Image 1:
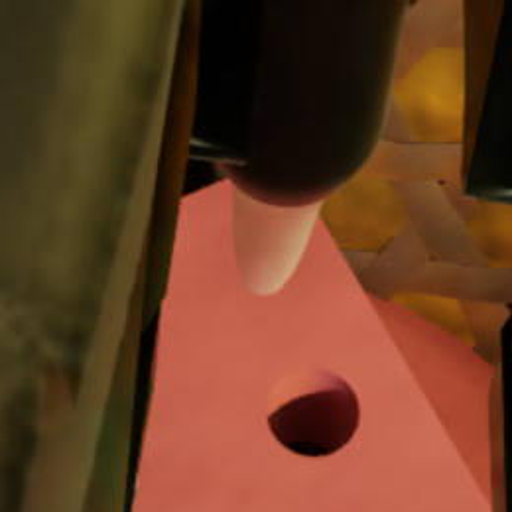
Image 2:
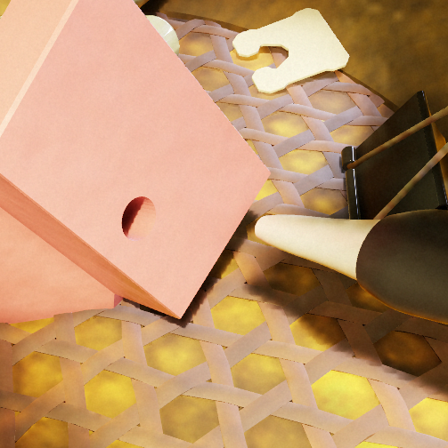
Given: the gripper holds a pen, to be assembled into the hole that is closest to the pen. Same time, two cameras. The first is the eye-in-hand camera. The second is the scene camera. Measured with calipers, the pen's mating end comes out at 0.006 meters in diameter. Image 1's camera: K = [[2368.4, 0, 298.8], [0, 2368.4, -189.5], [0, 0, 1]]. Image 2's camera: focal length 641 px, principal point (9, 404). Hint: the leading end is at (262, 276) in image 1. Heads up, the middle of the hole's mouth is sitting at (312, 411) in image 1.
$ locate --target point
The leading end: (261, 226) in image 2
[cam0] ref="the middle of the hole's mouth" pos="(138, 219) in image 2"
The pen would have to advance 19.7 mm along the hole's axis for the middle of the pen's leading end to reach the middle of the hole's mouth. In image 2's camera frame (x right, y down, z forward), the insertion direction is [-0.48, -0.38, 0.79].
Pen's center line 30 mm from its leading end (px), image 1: (306, 29)
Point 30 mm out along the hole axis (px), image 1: (344, 210)
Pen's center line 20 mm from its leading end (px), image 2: (405, 258)
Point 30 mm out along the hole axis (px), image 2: (303, 256)
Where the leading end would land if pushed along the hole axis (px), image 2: (161, 207)
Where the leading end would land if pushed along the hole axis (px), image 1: (249, 402)

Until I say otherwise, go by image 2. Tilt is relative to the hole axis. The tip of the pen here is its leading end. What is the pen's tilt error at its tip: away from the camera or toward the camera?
The tip is off by 2° away from the camera.

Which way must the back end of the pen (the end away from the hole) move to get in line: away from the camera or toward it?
Away from the camera

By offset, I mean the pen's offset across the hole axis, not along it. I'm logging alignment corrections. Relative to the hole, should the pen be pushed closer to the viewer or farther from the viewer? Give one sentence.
It should be pushed closer to the viewer.

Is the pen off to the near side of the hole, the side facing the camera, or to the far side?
far

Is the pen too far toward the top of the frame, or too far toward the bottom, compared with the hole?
Too far toward the top

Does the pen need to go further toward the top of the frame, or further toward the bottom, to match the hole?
Further toward the bottom

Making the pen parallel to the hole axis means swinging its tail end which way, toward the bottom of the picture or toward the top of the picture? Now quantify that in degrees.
Up, 1°

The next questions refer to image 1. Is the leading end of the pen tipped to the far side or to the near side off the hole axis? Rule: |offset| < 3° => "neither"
neither
